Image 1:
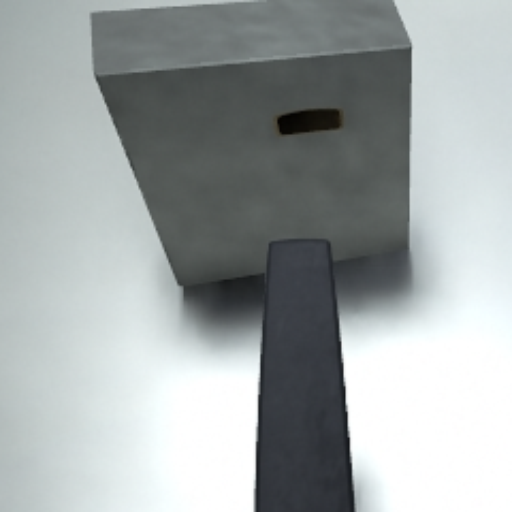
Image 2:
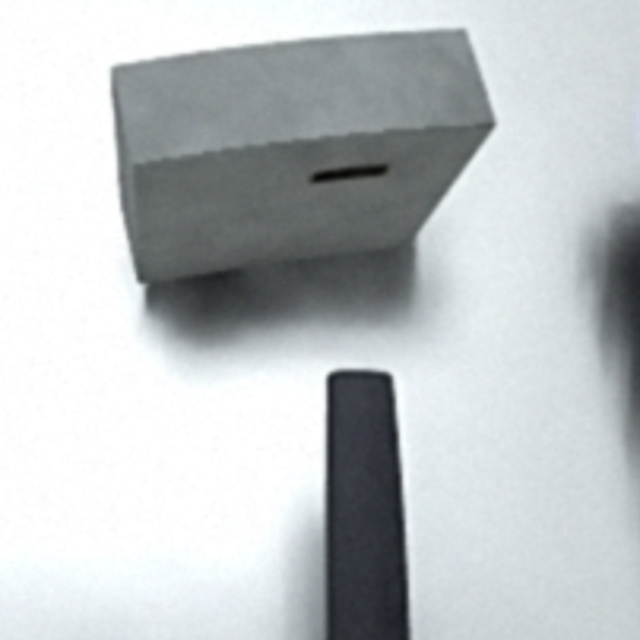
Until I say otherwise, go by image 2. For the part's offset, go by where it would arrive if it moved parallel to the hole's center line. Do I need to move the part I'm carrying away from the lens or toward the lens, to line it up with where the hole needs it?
I need to move it away from the lens.

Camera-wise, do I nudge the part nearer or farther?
farther

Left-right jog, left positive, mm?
-5.8 mm

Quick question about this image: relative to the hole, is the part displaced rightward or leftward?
It's displaced leftward.

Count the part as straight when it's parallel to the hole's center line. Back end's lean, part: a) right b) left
b

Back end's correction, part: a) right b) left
a
